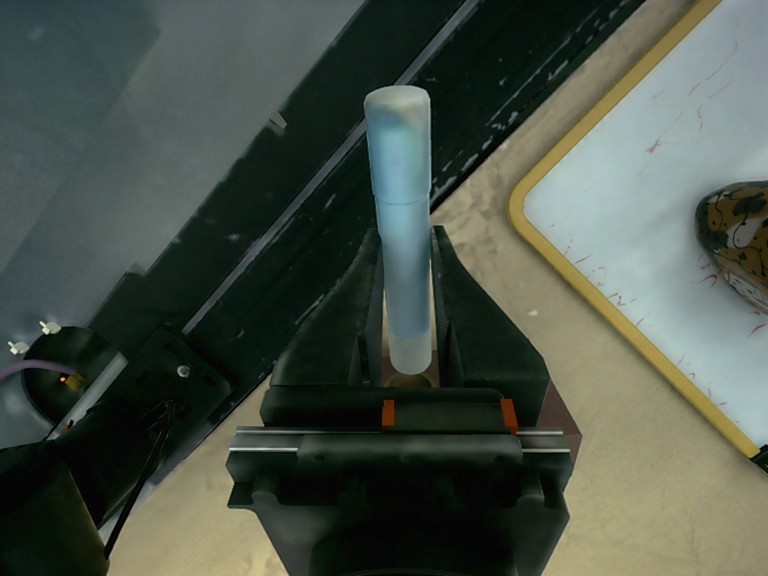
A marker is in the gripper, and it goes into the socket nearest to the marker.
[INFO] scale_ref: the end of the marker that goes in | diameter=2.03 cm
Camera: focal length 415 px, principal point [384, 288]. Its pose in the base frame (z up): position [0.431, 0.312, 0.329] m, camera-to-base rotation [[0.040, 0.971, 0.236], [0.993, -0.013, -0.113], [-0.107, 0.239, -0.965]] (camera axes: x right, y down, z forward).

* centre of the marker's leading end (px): [411, 360]
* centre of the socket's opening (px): [409, 389]
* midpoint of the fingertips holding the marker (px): [405, 255]
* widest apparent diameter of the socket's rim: 44 px
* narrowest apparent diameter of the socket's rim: 34 px
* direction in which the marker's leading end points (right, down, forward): [0.08, 0.77, 0.63]
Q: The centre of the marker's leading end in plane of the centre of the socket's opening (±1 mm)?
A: no
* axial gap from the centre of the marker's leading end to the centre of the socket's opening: 18.7 mm
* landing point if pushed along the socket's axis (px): [413, 385]
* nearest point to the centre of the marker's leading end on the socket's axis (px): [407, 363]
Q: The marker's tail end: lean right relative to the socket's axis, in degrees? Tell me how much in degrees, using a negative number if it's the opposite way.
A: +1
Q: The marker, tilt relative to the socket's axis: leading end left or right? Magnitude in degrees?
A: 1 degree left
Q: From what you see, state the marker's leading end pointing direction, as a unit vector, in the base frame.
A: [0.90, 0.00, -0.43]
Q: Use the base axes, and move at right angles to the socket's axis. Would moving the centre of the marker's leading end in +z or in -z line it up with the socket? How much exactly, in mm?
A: 2.2 mm +z
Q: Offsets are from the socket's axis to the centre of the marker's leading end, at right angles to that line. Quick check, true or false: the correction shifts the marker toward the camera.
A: True
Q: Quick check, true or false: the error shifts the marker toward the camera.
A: False
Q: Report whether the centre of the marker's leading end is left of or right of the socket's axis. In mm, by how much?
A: 2.1 mm right
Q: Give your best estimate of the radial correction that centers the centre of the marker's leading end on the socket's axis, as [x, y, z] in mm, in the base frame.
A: [0.9, -1.9, 2.2]
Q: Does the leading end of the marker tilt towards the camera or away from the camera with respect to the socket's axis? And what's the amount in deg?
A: 4 degrees away
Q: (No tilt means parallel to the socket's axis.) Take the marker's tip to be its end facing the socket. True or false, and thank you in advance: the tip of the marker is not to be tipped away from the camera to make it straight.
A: True
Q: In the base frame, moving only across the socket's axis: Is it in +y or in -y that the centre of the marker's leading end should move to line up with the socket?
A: -y
